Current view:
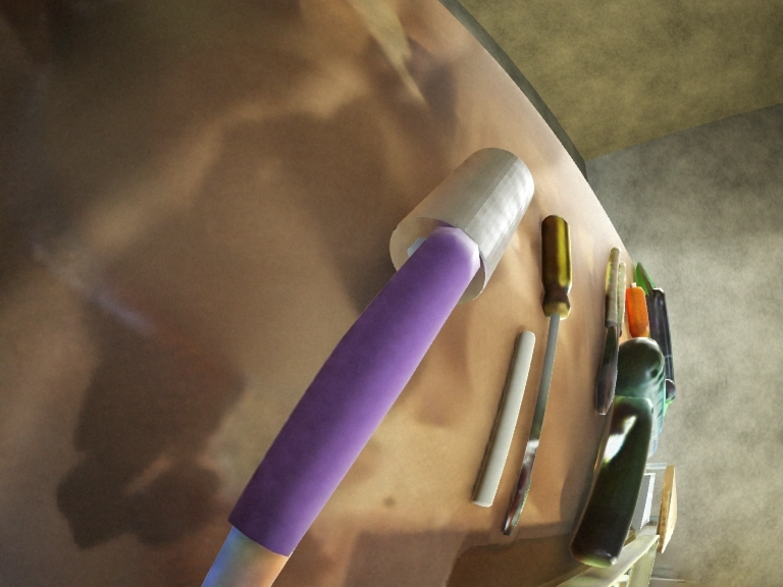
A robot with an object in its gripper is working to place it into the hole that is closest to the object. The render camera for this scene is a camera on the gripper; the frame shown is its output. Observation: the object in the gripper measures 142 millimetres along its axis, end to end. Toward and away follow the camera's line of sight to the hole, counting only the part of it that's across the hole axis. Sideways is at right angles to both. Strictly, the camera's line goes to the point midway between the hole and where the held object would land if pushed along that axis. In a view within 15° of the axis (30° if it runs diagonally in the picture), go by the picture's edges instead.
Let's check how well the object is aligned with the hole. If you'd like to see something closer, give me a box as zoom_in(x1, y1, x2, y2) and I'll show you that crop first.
zoom_in(290, 190, 580, 480)
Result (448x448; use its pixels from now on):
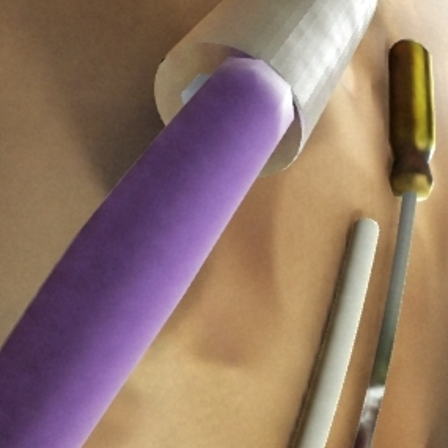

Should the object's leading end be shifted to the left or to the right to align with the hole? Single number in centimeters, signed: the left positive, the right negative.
0.14

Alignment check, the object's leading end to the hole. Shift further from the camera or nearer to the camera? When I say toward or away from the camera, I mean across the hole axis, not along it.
Further

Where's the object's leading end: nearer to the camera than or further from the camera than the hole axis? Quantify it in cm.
Nearer, 0.76 cm
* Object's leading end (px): (251, 96)
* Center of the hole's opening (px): (224, 115)
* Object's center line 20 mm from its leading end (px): (181, 192)
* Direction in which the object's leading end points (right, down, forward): [0.50, -0.61, 0.61]
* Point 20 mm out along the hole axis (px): (155, 204)
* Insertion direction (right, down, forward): [0.51, -0.61, 0.61]
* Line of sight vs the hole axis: 45°
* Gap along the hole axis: 0.17 cm
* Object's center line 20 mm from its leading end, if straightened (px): (180, 192)
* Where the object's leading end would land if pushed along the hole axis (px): (256, 90)
